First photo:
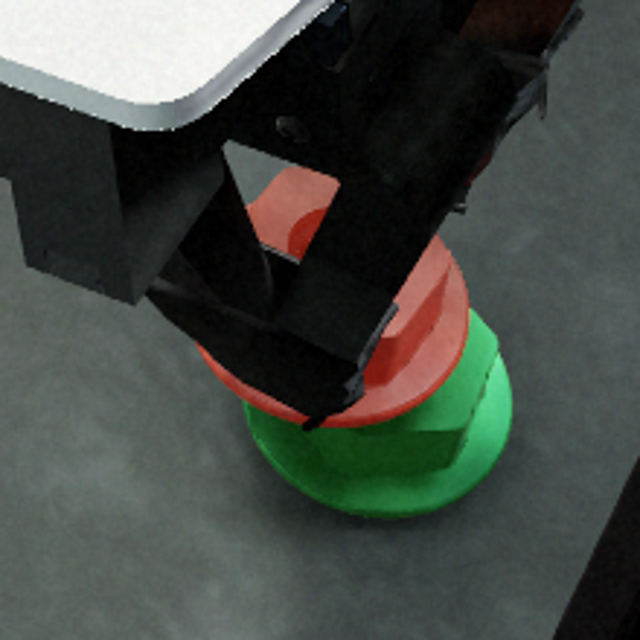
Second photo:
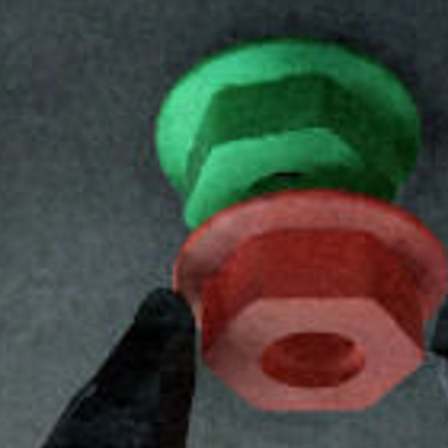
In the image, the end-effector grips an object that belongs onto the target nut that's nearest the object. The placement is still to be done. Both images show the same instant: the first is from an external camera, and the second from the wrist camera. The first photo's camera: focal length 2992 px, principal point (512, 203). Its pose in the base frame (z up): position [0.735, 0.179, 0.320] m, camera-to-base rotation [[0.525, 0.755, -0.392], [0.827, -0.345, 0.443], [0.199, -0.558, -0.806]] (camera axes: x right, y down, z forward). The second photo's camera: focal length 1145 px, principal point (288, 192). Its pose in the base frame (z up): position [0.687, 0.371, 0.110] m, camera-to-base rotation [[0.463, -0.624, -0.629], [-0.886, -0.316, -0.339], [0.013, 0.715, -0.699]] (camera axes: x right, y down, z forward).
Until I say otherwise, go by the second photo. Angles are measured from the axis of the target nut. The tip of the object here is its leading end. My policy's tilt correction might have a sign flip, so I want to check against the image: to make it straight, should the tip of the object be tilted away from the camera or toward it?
The tip should be tilted away from the camera.
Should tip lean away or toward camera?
away
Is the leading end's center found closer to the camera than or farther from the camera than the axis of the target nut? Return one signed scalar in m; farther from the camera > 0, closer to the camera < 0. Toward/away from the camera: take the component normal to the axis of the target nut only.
0.0087
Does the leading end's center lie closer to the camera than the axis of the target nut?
No
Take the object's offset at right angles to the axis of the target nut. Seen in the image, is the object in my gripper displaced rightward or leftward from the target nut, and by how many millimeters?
Rightward, 2.3 mm
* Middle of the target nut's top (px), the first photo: (394, 347)
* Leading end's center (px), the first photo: (327, 310)
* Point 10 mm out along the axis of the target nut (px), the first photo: (408, 304)
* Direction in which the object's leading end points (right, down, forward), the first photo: [-0.16, 0.59, 0.79]
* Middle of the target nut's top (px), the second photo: (290, 207)
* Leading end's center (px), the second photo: (311, 274)
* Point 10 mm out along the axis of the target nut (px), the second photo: (291, 270)
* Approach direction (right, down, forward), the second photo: [-0.01, -0.71, 0.70]
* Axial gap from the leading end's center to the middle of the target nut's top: 0.0035 m
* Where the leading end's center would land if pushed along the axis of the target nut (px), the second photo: (310, 254)
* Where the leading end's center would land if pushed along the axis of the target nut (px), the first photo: (323, 325)
